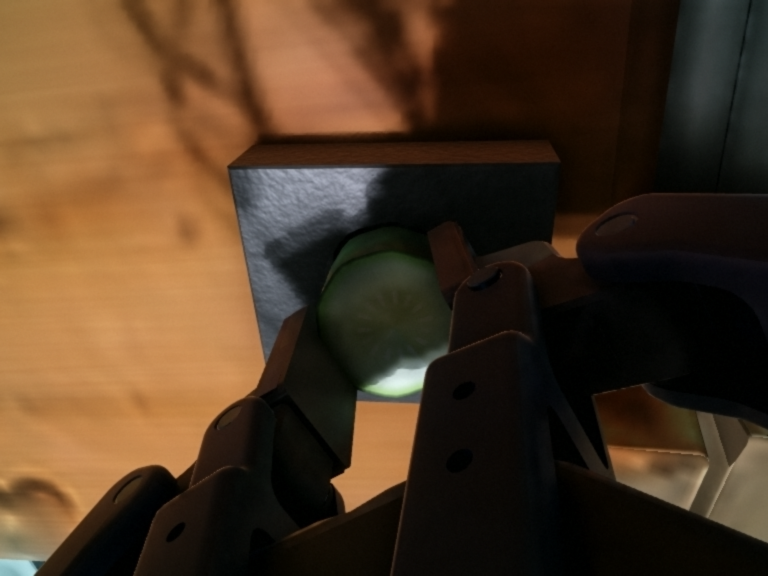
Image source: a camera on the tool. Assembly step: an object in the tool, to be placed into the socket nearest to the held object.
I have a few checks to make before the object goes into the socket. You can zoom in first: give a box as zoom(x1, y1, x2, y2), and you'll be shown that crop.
zoom(280, 150, 560, 430)
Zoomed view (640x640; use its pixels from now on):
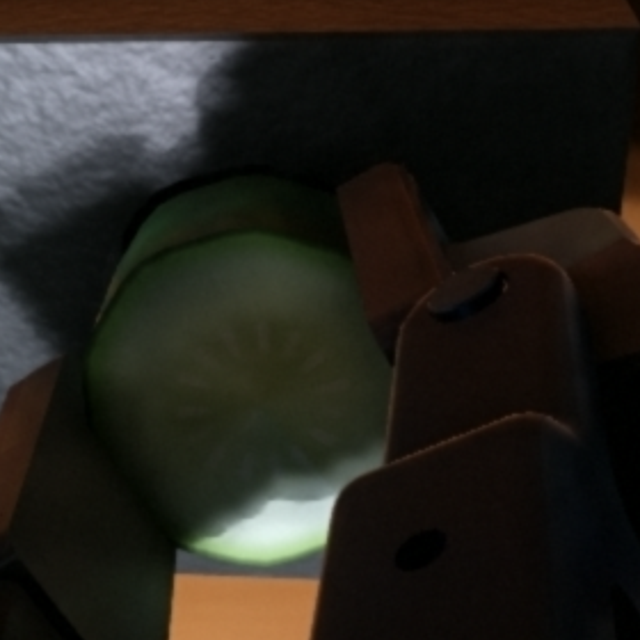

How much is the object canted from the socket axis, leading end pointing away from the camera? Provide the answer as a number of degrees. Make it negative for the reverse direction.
10.1

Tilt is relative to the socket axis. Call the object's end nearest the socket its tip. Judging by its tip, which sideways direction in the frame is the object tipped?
Left

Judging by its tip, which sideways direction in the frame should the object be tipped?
Right

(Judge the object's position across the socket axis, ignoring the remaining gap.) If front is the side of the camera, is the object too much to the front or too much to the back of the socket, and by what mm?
Too much to the front, 2.9 mm.
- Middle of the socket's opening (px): (266, 322)
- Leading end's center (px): (263, 330)
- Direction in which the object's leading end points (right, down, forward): [0.03, -0.35, 0.94]
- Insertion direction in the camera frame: [0.11, -0.49, 0.86]
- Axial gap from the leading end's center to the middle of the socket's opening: 6.7 mm
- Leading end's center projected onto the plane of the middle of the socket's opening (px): (268, 301)
